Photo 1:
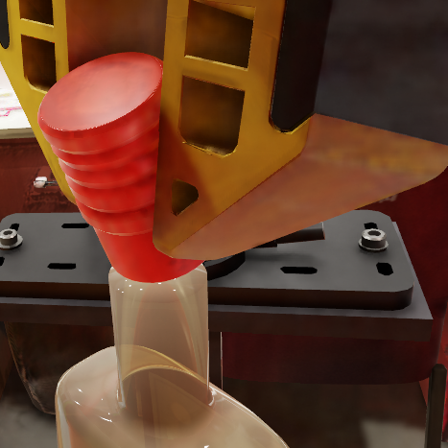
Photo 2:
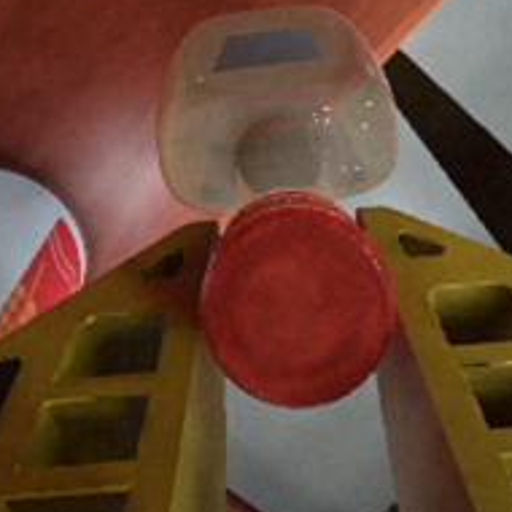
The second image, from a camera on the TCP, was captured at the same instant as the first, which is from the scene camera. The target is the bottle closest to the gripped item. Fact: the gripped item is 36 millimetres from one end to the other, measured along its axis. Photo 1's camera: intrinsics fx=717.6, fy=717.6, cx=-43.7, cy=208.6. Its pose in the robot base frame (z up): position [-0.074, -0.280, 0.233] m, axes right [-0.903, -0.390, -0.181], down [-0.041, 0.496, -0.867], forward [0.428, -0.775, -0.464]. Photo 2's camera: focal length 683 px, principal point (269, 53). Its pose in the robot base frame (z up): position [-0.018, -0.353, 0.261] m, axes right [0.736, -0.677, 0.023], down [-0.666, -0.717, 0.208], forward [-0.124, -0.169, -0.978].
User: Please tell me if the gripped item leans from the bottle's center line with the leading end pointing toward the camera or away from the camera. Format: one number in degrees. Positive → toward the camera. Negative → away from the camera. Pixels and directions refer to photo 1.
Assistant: -12

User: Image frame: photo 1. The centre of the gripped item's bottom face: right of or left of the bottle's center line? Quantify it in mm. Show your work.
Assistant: Leading end at (162, 243), bottle at (156, 274)
Gap along the axis ≈ 6.3 mm
Pushed straight on, it lands at (163, 270)
Its miss has a component of 7.2 px right
Scale that way ≈ 5.35 px/mm
Offset = 7.2 / 5.35 = 1.3 mm
=> right, 1.3 mm

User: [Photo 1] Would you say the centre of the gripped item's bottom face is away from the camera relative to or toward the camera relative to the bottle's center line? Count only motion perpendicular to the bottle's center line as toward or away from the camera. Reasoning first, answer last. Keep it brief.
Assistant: Photo 1: leading end at (162, 243), bottle at (156, 274)
Photo 2: leading end at (290, 250), bottle at (286, 223)
Let g be the gap along the axis, d the offset away from photo 1's camera, and s the offset to the right in photo 1
s ≈ 1.3 mm
In photo 1 it looks 5.9 mm out along the axis: 0.82 g + 0.57 d = 5.9
In photo 2 it looks 0.1 mm across the axis (right is positive): 0.74 d - 0.67 s = 0.1
Solving: g = 6.3 mm, d = 1.3 mm
=> away
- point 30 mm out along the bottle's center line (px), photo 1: (147, 132)
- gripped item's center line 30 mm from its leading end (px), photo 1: (111, 120)
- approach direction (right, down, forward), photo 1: [0.18, 0.87, 0.46]
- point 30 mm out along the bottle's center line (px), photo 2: (297, 325)
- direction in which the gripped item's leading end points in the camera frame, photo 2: [0.01, 0.11, 0.99]
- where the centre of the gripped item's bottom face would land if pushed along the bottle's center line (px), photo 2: (288, 232)
